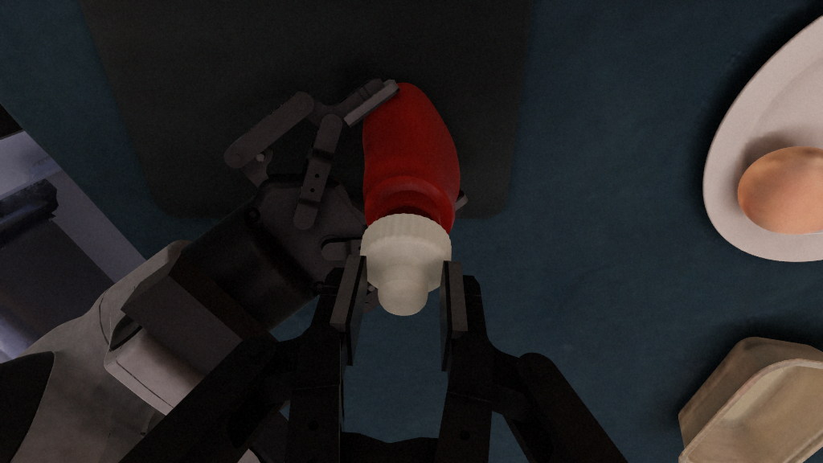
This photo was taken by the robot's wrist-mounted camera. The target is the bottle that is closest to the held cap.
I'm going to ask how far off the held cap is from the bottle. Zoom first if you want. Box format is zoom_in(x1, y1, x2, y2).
zoom_in(320, 140, 490, 310)
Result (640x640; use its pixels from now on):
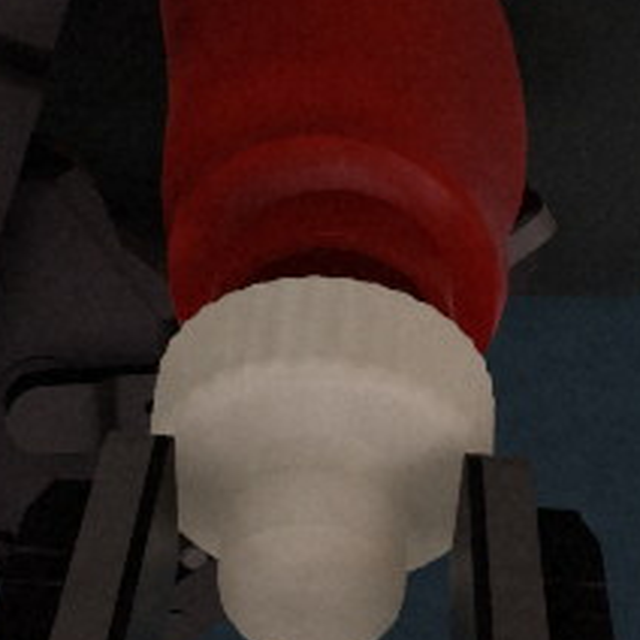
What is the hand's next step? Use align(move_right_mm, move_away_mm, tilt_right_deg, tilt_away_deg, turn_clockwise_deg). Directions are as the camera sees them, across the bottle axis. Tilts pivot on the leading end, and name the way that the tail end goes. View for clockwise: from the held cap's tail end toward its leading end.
align(0.0, -2.1, 0, -14, 0)
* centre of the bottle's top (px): (329,346)
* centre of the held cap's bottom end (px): (324,397)
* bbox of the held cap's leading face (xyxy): [157, 274, 492, 503]
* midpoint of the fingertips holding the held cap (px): (313,546)
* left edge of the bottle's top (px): (201,336)
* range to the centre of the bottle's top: 18.4 cm
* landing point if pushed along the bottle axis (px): (327,360)
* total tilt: 13.7°
